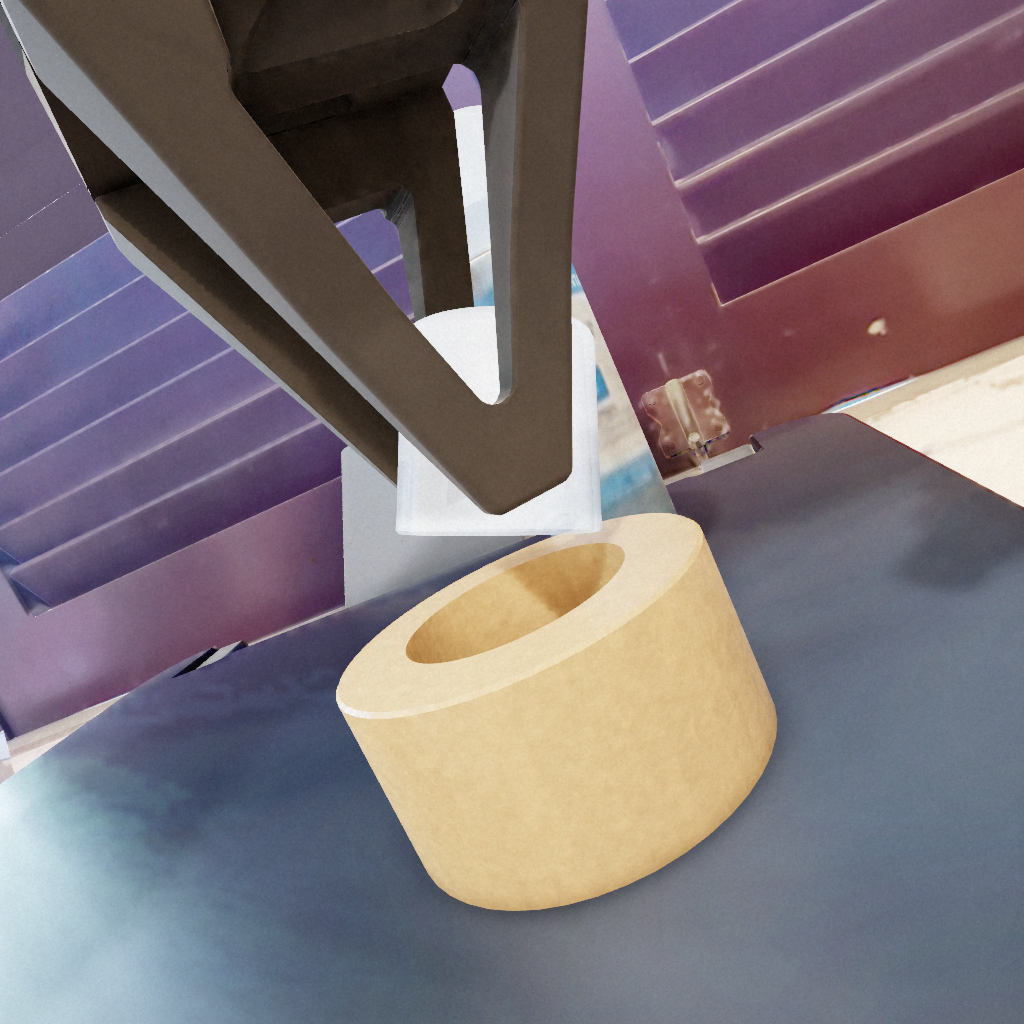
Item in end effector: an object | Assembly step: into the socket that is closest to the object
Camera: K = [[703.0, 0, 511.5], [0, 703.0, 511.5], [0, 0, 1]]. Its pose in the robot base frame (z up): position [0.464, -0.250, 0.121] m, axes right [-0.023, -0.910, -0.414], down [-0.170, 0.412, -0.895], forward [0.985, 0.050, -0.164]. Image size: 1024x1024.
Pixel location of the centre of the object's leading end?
(499, 531)
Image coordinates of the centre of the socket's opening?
(513, 597)
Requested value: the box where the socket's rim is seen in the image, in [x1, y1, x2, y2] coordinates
[406, 542, 624, 663]
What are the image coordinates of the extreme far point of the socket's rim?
(502, 572)
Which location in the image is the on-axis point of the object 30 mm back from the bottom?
(497, 358)
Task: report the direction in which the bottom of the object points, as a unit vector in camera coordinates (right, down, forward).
[0.01, 1.00, 0.01]
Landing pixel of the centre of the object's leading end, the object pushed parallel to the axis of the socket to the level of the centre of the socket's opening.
(522, 581)
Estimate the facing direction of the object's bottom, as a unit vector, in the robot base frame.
[-0.16, 0.40, -0.90]
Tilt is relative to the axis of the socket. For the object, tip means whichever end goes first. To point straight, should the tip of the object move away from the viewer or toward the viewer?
away
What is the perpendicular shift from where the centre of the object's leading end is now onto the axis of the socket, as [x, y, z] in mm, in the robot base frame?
[-7.1, 1.9, 0.0]
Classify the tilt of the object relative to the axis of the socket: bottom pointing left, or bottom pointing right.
Left
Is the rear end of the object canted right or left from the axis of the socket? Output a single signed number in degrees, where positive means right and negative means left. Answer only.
24
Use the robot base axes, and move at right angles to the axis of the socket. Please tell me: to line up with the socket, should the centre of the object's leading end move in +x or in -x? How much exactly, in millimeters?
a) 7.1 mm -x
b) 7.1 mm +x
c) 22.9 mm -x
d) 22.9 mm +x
a
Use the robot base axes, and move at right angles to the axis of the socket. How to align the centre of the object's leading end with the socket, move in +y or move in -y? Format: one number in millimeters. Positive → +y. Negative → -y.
1.9
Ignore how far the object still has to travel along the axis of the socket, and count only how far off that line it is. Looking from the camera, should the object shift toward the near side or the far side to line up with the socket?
Near side
